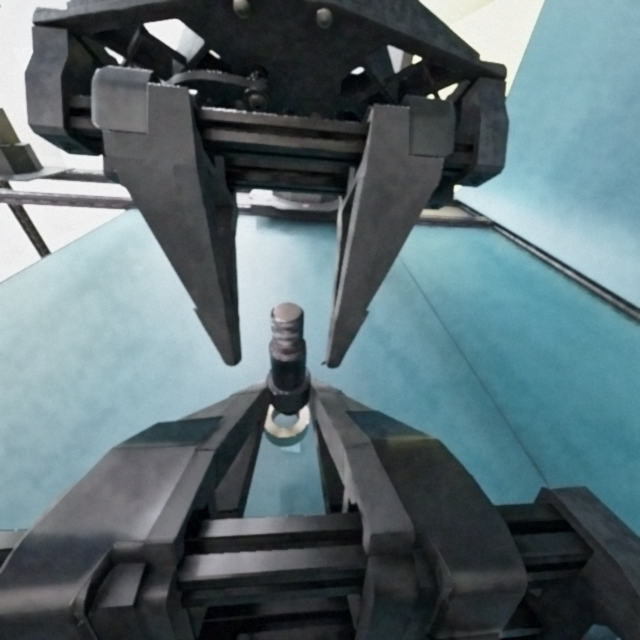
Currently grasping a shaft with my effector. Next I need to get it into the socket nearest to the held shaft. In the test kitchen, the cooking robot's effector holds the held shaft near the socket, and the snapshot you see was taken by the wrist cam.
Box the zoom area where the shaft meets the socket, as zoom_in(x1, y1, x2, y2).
zoom_in(240, 320, 360, 440)
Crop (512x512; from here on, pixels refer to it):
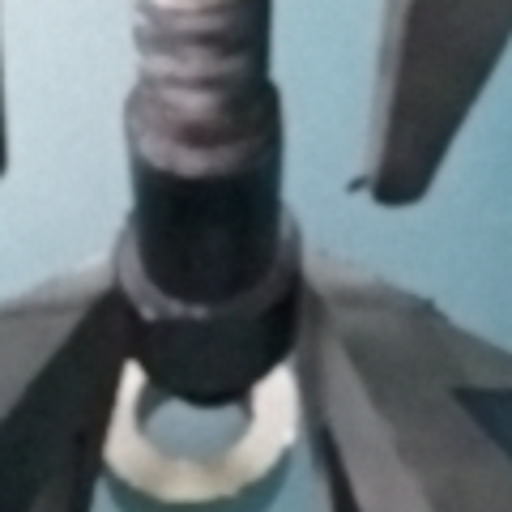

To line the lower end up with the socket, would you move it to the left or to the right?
Left

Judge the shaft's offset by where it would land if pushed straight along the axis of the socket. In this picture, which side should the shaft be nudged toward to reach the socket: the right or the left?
It should be nudged toward the left.

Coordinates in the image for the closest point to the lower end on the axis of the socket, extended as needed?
(195, 370)

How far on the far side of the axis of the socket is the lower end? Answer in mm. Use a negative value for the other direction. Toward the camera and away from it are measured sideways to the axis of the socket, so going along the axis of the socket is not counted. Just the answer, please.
0

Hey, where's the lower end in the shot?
(210, 368)

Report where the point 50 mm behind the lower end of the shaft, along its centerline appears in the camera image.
(203, 96)

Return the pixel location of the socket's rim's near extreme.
(196, 463)

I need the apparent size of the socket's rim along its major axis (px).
125 px

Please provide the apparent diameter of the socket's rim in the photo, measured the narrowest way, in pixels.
110 px

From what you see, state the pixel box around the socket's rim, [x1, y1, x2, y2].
[133, 351, 256, 462]

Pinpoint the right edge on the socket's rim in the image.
(257, 401)

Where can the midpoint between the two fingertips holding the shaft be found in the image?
(212, 291)

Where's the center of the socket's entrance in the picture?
(195, 404)

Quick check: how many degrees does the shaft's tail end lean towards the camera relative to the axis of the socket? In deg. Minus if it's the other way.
5

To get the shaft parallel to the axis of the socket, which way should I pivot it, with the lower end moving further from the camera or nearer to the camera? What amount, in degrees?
Nearer, 5 degrees

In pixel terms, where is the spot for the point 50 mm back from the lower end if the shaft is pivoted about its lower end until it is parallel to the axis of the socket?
(208, 62)

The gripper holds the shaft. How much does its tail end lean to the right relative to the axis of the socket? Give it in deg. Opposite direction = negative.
-1

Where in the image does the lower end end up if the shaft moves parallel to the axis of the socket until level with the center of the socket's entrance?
(210, 402)

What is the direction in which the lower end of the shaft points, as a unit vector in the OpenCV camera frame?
[-0.07, 0.72, 0.69]
